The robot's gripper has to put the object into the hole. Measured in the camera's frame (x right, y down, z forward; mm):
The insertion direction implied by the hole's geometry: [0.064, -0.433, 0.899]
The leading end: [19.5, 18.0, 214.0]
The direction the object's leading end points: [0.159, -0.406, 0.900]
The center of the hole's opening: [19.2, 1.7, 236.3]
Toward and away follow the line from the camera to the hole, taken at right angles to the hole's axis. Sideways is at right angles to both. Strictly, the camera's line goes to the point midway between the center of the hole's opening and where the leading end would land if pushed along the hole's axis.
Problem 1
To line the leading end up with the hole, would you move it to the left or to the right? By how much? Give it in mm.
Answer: 1.8 mm left
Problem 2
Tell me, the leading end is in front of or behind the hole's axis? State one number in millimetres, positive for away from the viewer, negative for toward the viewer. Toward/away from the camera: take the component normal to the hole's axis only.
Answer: +5.1
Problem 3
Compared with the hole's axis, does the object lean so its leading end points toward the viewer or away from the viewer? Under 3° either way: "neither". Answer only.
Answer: neither
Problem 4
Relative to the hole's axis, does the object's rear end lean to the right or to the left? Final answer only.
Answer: Left
